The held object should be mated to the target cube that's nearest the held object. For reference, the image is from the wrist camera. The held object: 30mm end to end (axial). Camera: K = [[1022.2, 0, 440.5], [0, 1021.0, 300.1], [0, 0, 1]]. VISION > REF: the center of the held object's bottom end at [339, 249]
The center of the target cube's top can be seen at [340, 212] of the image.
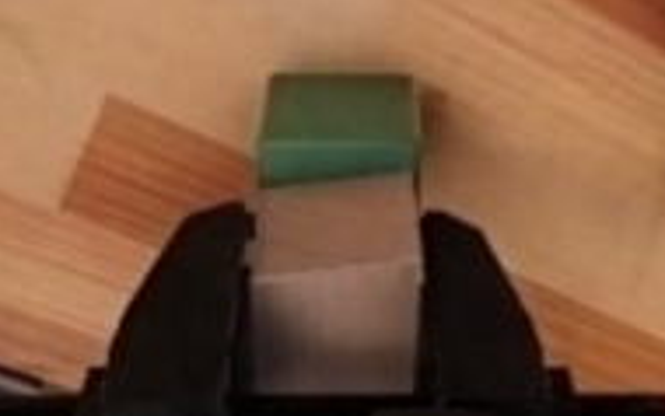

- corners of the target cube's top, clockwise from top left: [254, 140], [421, 140], [417, 276], [265, 277]
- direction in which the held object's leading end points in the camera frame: [-0.08, -0.57, 0.82]
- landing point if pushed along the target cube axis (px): [339, 240]

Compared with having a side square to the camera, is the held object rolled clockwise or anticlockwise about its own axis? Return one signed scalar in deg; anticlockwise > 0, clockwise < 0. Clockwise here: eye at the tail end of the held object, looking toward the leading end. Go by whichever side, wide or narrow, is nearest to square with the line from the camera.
9

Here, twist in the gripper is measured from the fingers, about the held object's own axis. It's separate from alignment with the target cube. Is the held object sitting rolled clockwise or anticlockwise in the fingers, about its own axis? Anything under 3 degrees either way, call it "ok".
anticlockwise

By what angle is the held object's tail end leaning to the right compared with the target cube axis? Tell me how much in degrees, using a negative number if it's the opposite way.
1

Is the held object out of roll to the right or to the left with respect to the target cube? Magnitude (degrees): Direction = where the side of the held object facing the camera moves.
7 degrees left

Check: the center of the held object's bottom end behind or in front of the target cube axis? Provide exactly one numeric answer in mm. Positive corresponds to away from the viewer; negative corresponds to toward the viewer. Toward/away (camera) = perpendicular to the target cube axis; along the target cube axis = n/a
6.2

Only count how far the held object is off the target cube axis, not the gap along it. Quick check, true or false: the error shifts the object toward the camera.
False

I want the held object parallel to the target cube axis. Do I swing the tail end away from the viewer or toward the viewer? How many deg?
2 degrees away

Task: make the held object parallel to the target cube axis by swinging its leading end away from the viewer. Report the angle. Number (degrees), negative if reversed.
-2
